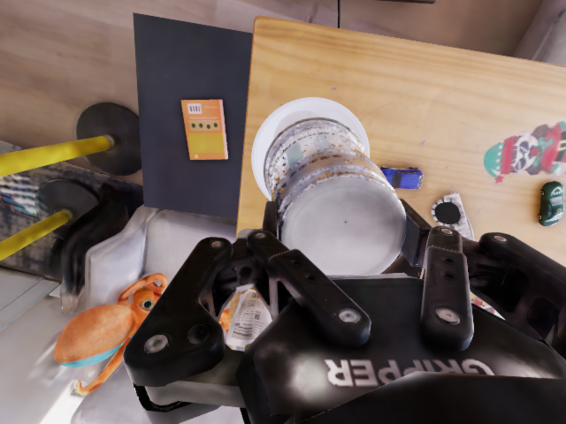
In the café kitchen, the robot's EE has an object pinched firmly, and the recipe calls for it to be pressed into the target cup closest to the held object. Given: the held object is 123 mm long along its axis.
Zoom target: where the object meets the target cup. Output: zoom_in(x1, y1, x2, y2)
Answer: zoom_in(190, 50, 450, 310)
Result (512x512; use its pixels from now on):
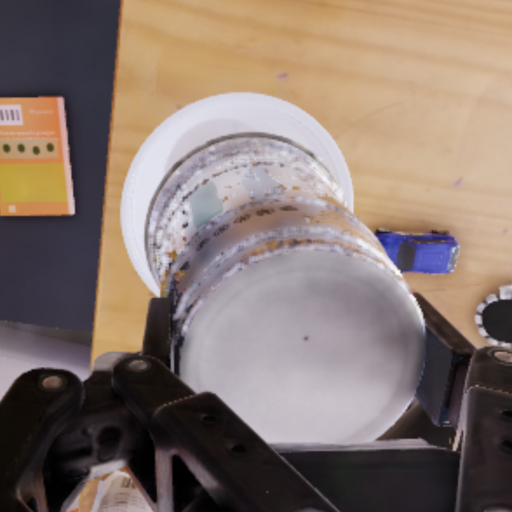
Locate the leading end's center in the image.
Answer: (246, 239)
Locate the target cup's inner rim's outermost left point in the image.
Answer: (126, 218)
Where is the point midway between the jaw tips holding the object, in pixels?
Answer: (279, 316)
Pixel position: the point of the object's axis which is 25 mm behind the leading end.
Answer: (252, 255)
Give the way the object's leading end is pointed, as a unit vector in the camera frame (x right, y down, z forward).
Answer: [0.00, -0.41, 0.91]
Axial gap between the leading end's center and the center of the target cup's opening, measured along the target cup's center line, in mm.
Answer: Hard to tell when looking along the axis: probably 16 to 44 mm. A look from the side would settle it.
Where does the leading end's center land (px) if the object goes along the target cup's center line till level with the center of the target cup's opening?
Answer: (241, 229)
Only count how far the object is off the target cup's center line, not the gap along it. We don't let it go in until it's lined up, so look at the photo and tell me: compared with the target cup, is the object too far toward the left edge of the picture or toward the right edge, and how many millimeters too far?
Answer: Toward the right edge, 2.7 mm
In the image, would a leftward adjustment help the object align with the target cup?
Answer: Yes
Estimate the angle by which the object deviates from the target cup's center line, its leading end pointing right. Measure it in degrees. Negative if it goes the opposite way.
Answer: -1
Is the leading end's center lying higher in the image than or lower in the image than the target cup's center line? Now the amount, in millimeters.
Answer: 5.1 mm lower
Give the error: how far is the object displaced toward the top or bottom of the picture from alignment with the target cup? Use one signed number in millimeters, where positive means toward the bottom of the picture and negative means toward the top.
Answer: +5.1 mm
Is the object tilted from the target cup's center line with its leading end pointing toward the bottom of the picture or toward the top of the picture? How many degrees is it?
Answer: 1 deg up
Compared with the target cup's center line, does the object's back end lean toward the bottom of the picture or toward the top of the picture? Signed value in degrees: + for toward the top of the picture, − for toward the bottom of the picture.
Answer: -1
